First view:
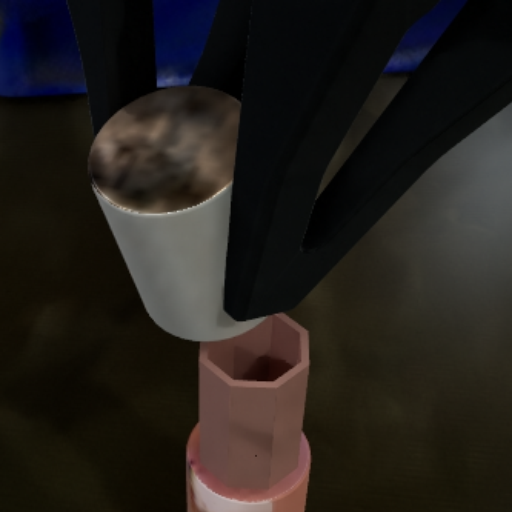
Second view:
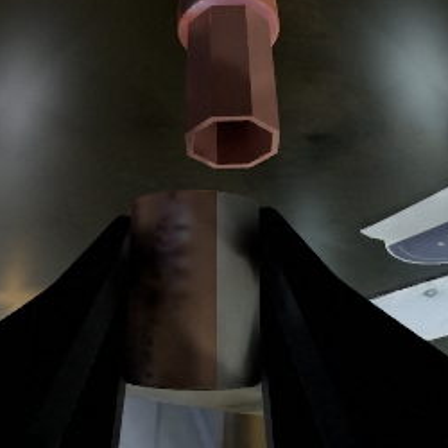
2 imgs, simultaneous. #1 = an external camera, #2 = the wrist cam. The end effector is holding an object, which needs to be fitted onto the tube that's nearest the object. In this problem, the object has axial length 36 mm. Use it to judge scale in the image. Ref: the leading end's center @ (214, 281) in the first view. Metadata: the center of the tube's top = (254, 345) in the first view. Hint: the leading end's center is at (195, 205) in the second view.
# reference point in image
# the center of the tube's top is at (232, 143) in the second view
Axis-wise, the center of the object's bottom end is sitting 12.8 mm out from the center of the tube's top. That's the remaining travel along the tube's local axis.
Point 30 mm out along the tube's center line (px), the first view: (260, 223)
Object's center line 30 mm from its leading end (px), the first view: (177, 170)
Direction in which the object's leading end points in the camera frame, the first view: [0.33, 0.55, 0.77]
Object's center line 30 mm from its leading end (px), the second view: (192, 355)
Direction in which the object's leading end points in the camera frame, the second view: [0.01, -0.91, 0.41]
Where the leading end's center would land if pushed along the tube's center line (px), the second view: (195, 151)
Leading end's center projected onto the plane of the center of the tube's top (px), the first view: (213, 329)
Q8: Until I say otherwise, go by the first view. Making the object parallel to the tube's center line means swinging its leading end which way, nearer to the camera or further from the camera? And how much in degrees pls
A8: Nearer, 9.6°
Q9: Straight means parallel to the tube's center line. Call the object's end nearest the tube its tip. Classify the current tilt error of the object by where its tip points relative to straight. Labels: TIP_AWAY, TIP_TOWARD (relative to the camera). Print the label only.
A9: TIP_AWAY
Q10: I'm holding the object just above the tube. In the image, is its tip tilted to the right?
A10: Yes
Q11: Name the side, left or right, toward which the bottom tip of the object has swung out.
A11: right
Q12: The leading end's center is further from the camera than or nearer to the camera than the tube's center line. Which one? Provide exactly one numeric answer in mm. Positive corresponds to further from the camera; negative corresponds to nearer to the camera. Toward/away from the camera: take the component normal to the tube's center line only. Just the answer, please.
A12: 3.6
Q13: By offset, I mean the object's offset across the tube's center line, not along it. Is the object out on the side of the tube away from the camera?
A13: Yes
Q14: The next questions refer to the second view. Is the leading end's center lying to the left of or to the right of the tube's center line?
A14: Left
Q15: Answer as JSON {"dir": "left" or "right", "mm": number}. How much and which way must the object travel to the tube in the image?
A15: {"dir": "right", "mm": 7.7}
